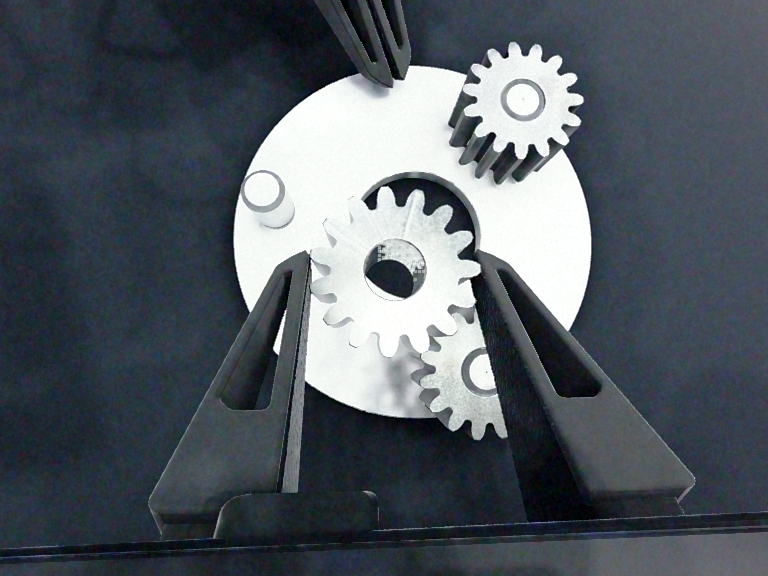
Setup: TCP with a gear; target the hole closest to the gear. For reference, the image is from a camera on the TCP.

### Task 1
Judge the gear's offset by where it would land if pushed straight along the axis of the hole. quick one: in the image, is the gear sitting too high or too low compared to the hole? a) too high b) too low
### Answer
b

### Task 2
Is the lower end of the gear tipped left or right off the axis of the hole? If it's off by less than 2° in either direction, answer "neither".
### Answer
neither

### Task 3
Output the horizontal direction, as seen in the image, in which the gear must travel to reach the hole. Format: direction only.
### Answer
right

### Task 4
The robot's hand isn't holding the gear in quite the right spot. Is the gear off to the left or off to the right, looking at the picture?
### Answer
It's off to the left.

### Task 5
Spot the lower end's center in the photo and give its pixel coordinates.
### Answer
(389, 283)

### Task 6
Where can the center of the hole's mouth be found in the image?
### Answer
(415, 234)

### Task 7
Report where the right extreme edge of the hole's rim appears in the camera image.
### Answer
(481, 235)

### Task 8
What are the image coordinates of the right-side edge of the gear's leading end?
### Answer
(458, 283)

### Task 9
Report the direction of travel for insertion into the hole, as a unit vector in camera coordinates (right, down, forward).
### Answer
[-0.05, 0.11, 0.99]

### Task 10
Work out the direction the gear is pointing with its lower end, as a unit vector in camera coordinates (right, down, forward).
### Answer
[-0.05, 0.12, 0.99]

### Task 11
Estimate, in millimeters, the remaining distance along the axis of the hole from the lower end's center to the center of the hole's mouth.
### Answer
Unclear when looking along the axis: about 19 to 37 mm. A look from the side would settle it.

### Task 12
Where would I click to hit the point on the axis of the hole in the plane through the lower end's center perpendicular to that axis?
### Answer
(429, 209)

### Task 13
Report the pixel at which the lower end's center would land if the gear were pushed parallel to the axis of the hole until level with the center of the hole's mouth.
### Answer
(383, 294)

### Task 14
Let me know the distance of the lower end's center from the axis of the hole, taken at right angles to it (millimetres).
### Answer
26 mm
